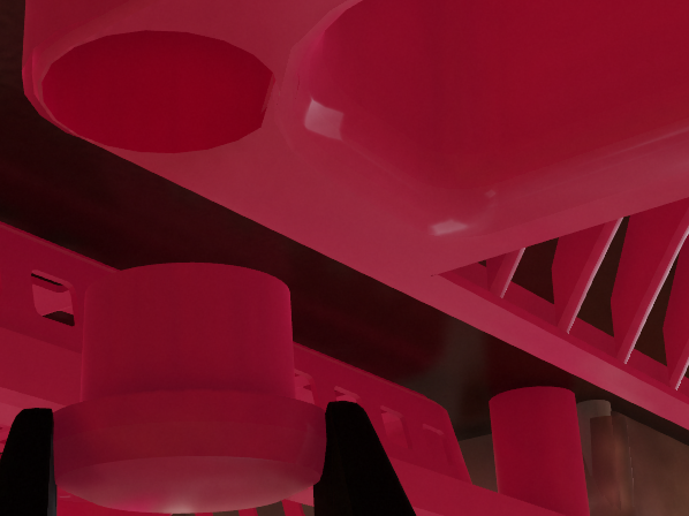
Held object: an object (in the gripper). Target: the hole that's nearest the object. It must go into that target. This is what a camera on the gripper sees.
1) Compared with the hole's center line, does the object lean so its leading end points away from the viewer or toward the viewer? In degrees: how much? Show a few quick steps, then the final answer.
Leading end at (188, 296)
20 mm back along its center line: (189, 482)
If it were straight, that would be at (188, 479)
The difference has a component of 3.1 px away from the viewer
At about 2.4 px/mm, that's 3.1 / 2.4 = 1.3 mm
Its rear end leans asin(1.3 / 20) = 4° that way, so its leading end points toward the viewer
Answer: 4° toward
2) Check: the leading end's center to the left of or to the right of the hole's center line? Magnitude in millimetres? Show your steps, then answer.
Leading end at (188, 296), hole at (162, 95)
Gap along the axis ≈ 15.1 mm
Pushed straight in, it lands at (187, 171)
Its miss has a component of 25.7 px to the right
Scale that way ≈ 9.41 px/mm
Offset = 25.7 / 9.41 = 2.7 mm
Answer: 2.7 mm right
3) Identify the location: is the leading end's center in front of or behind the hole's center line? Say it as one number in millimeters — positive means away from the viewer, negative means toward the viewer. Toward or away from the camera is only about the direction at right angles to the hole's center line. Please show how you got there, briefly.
Leading end at (188, 296), hole at (162, 95)
Gap along the axis ≈ 15.1 mm
Pushed straight in, it lands at (187, 171)
Its miss has a component of 75.2 px away from the viewer
Scale that way ≈ 4.52 px/mm
Offset = 75.2 / 4.52 = 16.6 mm
Answer: 16.6
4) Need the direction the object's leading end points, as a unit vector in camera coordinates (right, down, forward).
[-0.03, -0.94, 0.35]
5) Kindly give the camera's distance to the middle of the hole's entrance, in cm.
13.5 cm
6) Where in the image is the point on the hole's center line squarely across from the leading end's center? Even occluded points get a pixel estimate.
(161, 232)
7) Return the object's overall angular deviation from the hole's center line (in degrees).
4
